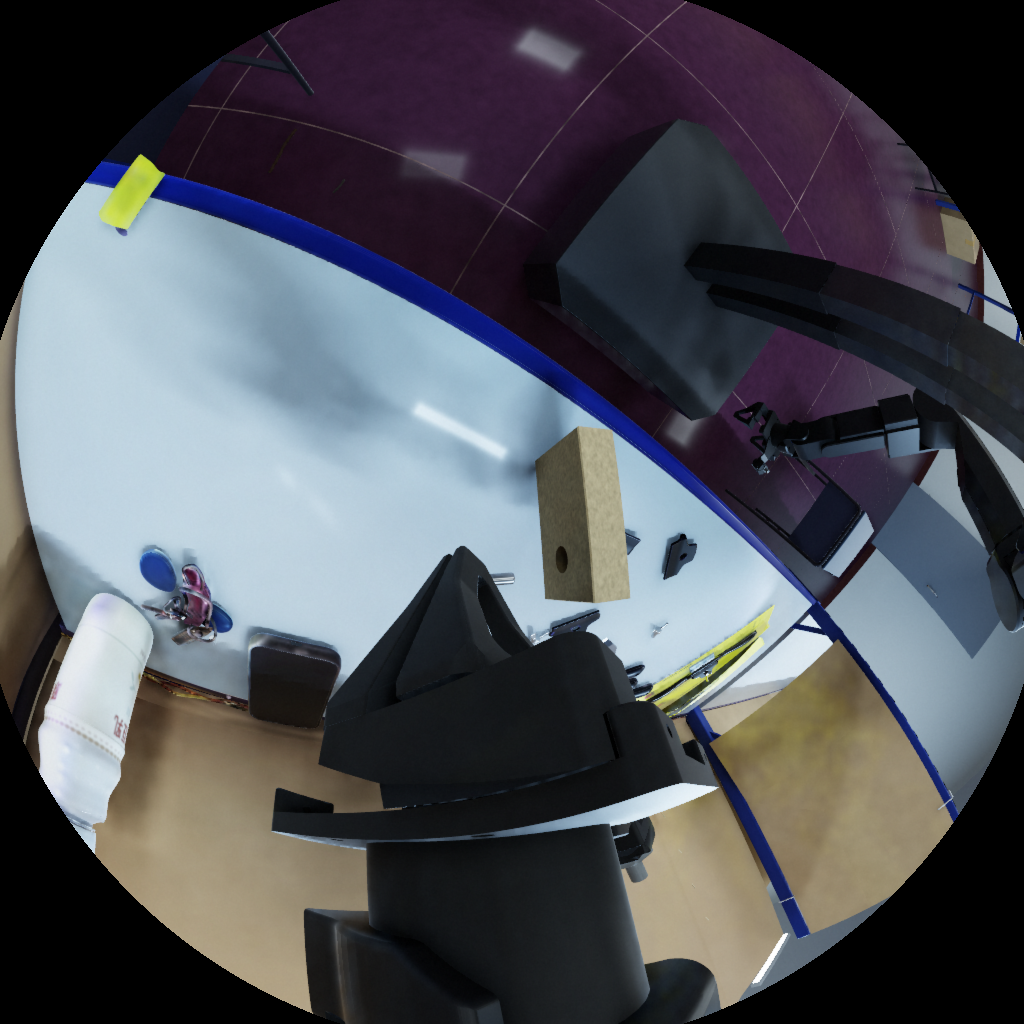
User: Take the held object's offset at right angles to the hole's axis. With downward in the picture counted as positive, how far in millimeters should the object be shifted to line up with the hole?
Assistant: -6.8 mm

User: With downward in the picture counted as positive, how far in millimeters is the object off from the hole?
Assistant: +6.8 mm

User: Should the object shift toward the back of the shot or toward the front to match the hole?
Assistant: Toward the back

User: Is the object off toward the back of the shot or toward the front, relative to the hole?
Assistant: Toward the front
